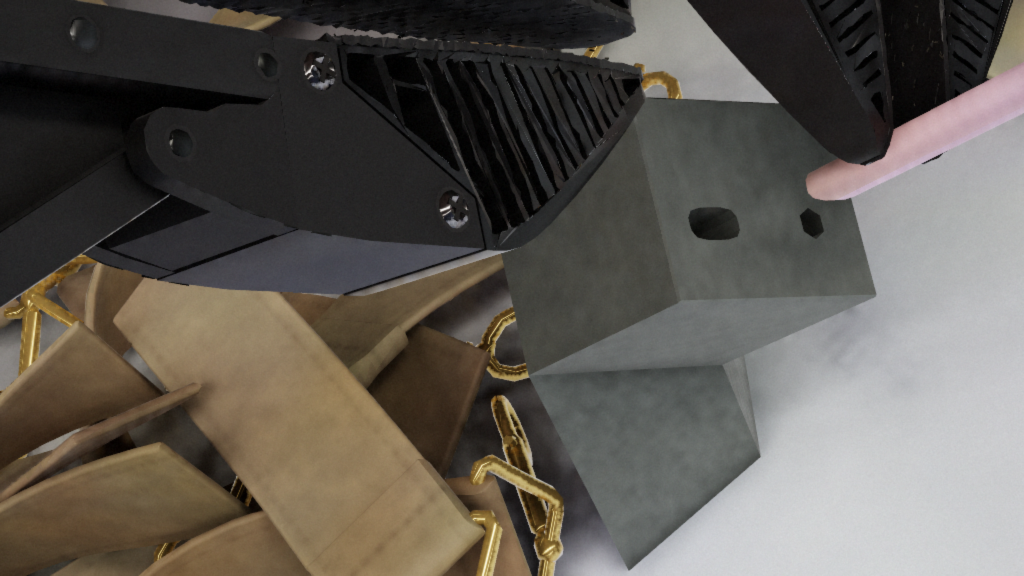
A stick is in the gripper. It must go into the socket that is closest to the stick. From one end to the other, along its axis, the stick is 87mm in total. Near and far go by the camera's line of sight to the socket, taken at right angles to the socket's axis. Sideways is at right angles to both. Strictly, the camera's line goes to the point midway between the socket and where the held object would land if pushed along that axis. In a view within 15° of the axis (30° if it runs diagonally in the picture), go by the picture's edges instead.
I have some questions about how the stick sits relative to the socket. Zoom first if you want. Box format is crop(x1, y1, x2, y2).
crop(594, 0, 1024, 430)
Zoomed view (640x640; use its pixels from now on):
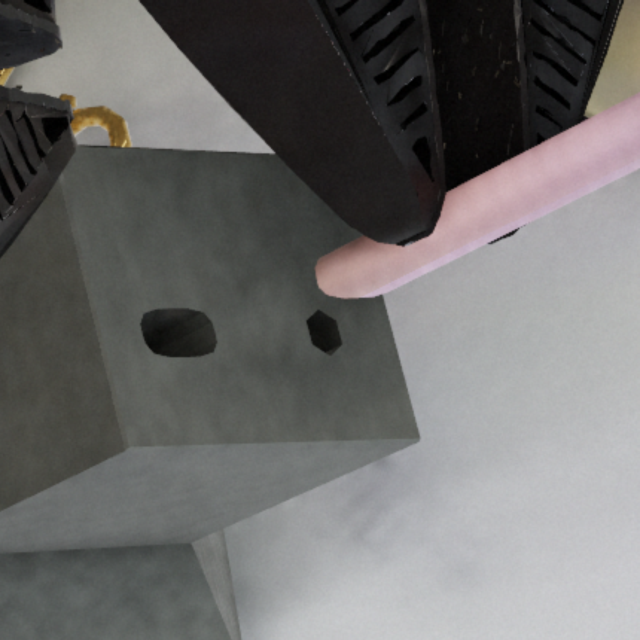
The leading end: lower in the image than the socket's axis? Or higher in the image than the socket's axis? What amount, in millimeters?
3.5 mm lower
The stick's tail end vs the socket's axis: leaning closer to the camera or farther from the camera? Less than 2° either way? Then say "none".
Closer
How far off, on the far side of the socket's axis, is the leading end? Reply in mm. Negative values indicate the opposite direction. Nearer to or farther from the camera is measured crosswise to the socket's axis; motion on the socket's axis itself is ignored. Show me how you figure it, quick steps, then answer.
Leading end at x=344, y=280, socket at x=179, y=332
Gap along the axis ≈ 21.5 mm
Pushed straight in, it lands at x=227, y=339
Its miss has a component of 40.1 px farther from the camera
Scale that way ≈ 5.36 px/mm
Offset = 40.1 / 5.36 = 7.5 mm
So: 7.5
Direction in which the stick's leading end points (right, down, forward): [-0.52, 0.29, 0.80]
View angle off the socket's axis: 47°
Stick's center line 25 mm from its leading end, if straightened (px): x=492, y=205
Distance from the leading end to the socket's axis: 8.3 mm
